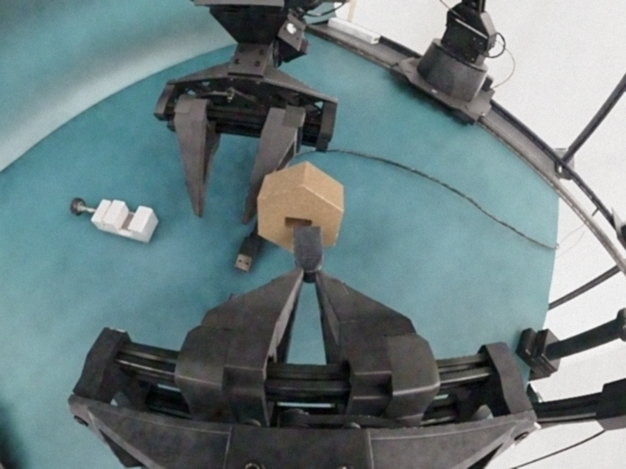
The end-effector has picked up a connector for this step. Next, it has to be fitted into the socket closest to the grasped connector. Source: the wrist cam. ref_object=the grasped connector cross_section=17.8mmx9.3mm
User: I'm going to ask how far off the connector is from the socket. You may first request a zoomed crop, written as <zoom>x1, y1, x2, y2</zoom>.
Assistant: <zoom>240, 180, 380, 320</zoom>
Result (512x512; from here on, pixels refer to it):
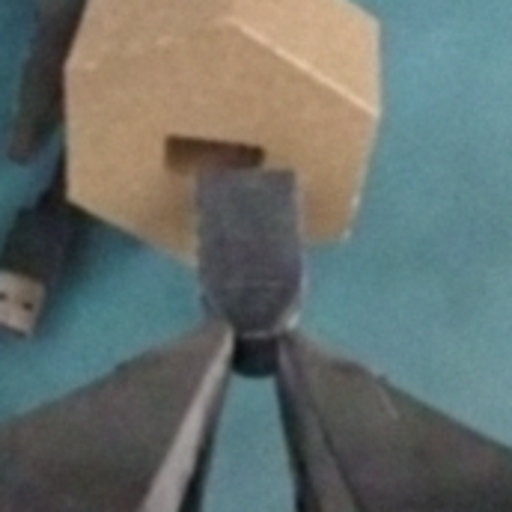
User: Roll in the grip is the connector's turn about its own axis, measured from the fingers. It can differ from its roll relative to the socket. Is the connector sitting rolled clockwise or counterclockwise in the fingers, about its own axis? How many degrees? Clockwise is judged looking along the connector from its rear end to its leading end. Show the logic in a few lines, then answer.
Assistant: Across its leading end, its midline runs from (194, 182) to (295, 181)
Square in the fingers, that would run from (194, 184) to (295, 180)
So it's rolled about 3° clockwise
Answer: clockwise, 3 degrees
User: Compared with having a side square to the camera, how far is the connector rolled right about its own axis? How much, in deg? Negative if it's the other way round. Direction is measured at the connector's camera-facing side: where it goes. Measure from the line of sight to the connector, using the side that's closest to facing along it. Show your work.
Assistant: Across its leading end, its midline runs from (194, 182) to (295, 181)
Square to the camera, that would run from (194, 185) to (295, 179)
So it's rolled about 5° right
Answer: 5
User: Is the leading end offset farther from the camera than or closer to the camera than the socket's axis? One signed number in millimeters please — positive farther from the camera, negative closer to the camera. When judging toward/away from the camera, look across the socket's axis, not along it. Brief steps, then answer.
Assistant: Leading end at (244, 182), socket at (213, 160)
Gap along the axis ≈ 10.6 mm
Pushed straight in, it lands at (249, 140)
Its miss has a component of 24.0 px closer to the camera
Scale that way ≈ 4.04 px/mm
Offset = 24.0 / 4.04 = 5.9 mm
Answer: -5.9
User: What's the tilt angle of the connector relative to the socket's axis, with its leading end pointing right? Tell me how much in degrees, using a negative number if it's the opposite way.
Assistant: -9
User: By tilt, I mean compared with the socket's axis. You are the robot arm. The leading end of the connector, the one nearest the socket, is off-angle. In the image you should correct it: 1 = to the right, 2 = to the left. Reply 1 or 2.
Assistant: 1
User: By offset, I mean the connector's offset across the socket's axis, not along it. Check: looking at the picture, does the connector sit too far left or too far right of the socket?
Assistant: Too far right
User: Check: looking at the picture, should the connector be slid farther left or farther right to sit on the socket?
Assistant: Farther left
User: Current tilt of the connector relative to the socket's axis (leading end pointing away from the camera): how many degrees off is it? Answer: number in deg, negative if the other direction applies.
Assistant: -12
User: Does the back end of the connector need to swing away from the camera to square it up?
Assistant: No
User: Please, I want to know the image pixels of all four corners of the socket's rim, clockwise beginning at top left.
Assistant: (164, 133), (267, 146), (261, 186), (161, 173)
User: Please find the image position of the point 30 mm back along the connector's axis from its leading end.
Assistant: (254, 343)
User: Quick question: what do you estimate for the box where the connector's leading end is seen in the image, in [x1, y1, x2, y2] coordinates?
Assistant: [193, 166, 297, 197]
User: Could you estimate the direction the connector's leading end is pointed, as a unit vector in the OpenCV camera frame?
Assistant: [-0.06, -0.85, 0.53]
